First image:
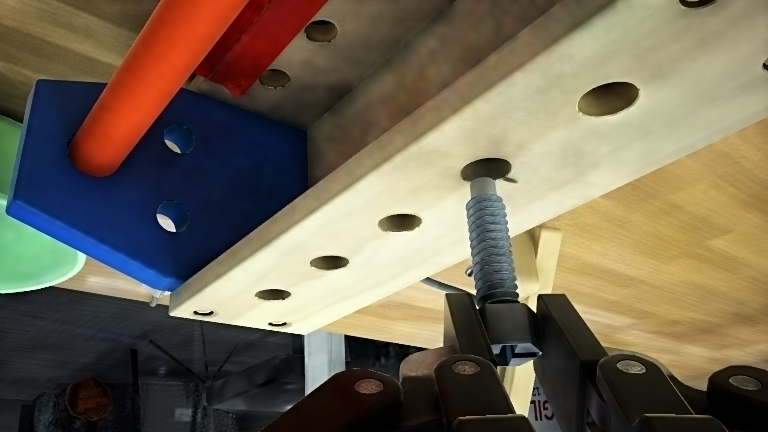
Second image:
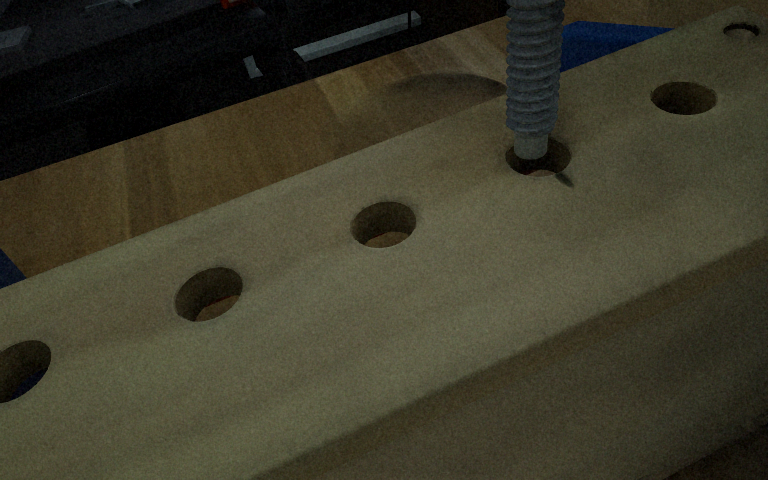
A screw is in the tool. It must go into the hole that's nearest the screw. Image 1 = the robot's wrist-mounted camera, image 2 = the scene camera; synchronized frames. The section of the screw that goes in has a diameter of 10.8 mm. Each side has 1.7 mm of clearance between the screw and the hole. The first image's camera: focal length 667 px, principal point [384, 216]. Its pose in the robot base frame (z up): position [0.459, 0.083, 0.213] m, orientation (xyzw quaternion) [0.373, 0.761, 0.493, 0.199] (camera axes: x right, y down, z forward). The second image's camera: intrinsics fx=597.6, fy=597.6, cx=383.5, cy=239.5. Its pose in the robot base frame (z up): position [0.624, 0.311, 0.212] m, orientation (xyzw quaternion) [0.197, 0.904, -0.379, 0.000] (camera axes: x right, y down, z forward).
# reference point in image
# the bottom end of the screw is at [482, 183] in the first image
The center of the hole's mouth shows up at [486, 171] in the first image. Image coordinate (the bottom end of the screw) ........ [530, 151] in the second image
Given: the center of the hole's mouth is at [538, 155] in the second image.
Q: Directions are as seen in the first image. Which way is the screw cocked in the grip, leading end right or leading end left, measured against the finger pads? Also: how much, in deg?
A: Left, 1°
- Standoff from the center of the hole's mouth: 2.6 mm
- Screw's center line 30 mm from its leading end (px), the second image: [534, 21]
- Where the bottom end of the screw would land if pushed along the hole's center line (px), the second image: [530, 160]
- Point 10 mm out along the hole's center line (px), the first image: [490, 202]

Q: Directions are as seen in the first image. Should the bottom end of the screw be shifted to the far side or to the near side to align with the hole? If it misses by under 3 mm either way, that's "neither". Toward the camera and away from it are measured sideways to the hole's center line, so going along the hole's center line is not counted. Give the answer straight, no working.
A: neither

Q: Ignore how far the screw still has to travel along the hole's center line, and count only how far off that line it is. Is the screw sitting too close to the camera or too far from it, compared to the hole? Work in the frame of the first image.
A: Too far
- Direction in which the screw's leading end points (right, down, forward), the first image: [-0.03, -0.85, 0.52]
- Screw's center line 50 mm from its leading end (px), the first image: [504, 350]

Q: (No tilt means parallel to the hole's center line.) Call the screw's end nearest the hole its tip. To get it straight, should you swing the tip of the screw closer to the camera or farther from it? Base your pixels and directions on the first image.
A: closer

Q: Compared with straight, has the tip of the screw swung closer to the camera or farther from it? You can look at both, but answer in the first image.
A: farther
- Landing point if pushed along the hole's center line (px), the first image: [481, 175]
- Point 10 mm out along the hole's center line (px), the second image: [540, 120]
